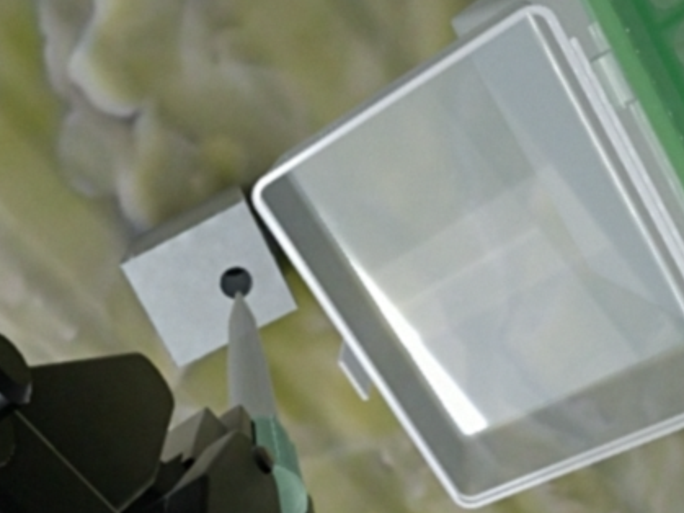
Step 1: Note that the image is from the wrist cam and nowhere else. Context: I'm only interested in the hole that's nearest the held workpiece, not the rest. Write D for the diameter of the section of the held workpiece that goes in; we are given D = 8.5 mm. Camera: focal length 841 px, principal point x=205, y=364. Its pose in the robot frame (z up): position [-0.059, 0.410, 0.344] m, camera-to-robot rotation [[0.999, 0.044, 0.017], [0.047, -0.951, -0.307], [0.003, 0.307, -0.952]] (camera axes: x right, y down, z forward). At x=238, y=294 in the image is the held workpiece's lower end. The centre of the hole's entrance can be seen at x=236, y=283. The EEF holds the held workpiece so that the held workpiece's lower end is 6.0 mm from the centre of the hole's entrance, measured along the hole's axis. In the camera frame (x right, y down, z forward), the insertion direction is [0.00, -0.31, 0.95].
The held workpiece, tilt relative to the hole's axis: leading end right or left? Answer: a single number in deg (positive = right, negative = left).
0.7
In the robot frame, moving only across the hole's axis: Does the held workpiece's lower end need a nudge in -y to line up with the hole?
No
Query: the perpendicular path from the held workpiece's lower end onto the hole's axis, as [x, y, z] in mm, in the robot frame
[-0.8, 2.6, 0.0]
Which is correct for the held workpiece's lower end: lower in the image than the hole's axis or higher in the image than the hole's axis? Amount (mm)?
Lower, 3 mm
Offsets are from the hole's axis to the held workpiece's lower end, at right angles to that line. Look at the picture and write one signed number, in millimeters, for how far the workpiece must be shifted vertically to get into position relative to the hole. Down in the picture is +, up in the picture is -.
-3 mm
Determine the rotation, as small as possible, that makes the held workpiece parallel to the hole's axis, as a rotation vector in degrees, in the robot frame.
[-1, 1, 0]
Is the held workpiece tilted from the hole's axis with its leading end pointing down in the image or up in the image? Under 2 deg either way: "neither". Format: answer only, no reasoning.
neither
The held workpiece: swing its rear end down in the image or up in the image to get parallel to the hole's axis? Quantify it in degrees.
Up, 0.6 deg
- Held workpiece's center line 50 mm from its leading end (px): x=243, y=336
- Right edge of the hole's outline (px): x=252, y=283
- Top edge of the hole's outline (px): x=236, y=266
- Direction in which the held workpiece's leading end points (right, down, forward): [0.01, -0.32, 0.95]
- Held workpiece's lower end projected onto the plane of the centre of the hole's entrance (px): x=238, y=290
